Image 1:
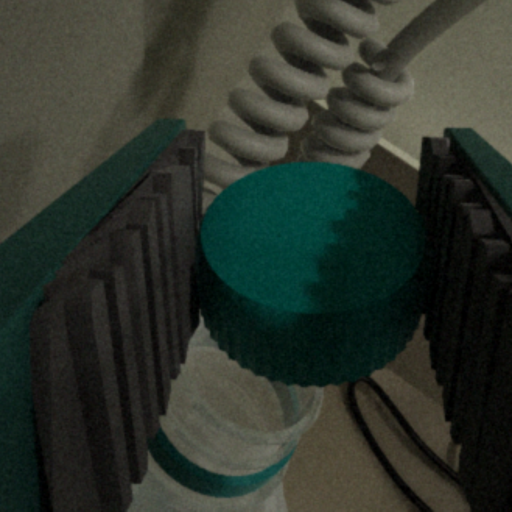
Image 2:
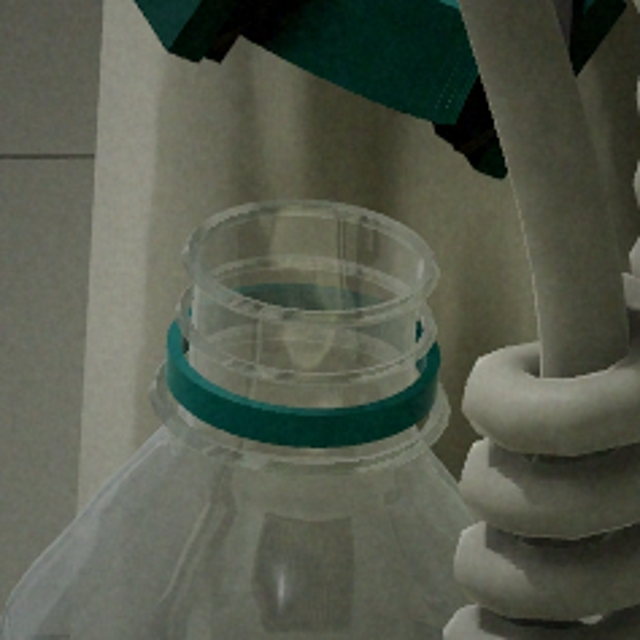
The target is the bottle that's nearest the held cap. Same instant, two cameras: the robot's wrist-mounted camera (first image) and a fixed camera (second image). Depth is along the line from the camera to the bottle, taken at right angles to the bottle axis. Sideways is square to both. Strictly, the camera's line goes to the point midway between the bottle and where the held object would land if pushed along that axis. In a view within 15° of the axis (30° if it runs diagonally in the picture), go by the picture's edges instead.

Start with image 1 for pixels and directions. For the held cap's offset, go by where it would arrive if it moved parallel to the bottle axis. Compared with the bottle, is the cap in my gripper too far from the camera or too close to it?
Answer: It's too close to the camera.

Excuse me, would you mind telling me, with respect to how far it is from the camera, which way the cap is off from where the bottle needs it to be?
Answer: Too near the camera

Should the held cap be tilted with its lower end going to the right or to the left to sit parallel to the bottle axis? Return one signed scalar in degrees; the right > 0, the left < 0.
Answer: -22

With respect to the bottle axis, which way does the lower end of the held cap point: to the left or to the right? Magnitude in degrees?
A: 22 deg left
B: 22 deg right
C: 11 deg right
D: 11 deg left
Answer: B

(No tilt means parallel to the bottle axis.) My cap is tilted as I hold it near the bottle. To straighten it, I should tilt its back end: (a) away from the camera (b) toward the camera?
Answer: a

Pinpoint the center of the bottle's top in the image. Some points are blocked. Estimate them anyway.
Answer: [254, 360]

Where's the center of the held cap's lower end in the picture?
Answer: [311, 287]

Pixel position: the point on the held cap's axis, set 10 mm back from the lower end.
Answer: [313, 236]

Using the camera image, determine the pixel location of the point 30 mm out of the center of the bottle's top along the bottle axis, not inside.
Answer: [343, 237]

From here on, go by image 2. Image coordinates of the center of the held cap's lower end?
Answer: [320, 57]

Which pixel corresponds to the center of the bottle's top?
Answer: [311, 254]

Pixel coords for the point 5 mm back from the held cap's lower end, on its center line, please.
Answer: [340, 14]

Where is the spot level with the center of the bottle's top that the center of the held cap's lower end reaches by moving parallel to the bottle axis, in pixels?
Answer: [305, 240]

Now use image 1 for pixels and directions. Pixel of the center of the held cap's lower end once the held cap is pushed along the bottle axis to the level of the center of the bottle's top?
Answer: [247, 374]
